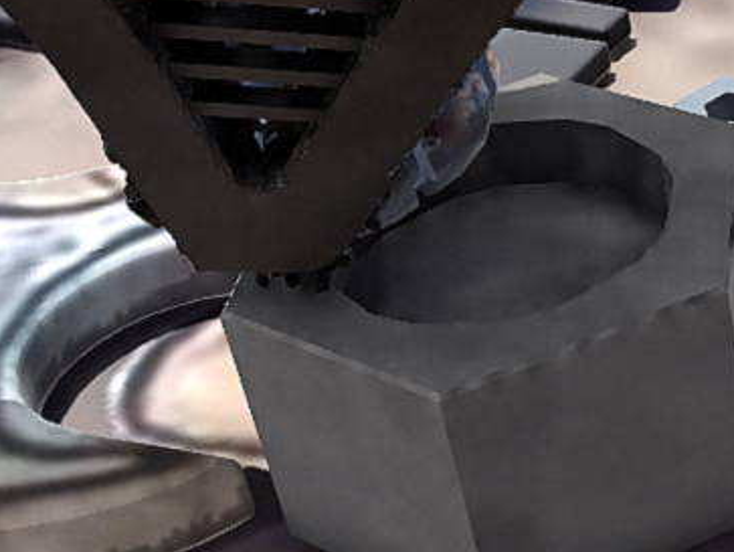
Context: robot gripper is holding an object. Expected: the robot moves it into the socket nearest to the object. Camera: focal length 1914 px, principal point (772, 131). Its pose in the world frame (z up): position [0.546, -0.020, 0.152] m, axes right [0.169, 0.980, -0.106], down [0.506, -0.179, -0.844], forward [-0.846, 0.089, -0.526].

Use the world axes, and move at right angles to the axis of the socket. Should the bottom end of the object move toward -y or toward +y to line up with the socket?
+y

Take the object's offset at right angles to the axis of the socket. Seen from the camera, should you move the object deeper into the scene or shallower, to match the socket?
Shallower

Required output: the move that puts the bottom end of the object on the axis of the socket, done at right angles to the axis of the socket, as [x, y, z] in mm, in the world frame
[10.6, 15.7, 0.0]

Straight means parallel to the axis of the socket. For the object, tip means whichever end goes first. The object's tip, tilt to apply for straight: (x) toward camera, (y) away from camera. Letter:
x

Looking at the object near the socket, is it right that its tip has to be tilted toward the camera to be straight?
Yes

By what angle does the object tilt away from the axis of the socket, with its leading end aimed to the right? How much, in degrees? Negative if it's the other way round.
+9

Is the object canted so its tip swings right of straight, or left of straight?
Right

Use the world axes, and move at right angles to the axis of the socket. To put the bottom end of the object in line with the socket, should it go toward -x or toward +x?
+x

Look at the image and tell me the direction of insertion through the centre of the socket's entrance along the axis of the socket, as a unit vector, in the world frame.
[0.00, 0.00, -1.00]

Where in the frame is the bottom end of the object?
(350, 153)

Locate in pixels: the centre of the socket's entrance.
(496, 213)

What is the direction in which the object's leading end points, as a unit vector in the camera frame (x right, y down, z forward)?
[0.24, 0.75, 0.61]

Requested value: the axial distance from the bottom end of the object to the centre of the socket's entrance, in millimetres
5.1

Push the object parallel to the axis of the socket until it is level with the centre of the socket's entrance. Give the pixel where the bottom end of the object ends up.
(360, 189)
